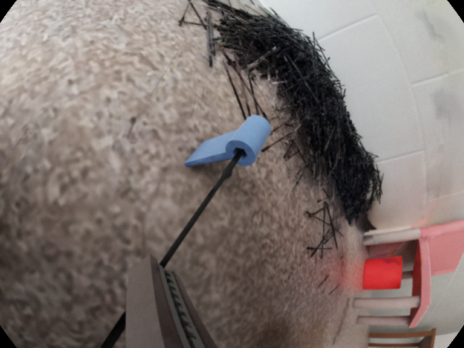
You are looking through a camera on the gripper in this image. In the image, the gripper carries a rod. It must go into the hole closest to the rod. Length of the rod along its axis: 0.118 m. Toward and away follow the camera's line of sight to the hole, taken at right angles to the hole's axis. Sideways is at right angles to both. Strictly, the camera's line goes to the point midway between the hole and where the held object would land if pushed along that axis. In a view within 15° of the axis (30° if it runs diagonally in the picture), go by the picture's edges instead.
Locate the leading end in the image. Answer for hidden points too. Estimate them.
(241, 151)
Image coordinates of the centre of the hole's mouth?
(240, 153)
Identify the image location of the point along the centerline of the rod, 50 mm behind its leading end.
(195, 217)
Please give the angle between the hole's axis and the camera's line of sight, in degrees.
47 deg
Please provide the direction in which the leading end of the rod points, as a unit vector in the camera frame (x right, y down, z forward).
[0.42, -0.63, 0.65]
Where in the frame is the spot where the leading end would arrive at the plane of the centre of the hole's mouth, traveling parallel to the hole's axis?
(242, 149)
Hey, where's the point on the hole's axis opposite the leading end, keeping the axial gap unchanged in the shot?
(238, 156)
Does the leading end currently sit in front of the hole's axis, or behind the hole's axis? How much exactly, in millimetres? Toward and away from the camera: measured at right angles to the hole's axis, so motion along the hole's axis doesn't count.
In front, 4.5 mm
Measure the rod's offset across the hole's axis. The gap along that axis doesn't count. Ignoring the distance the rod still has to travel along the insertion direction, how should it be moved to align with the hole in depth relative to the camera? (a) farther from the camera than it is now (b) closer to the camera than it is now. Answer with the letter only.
a
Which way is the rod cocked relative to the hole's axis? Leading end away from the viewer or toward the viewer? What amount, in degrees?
Away, 4 deg
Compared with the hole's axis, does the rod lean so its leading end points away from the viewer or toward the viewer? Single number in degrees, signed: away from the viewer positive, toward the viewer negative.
4
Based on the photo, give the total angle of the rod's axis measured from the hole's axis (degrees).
4 deg
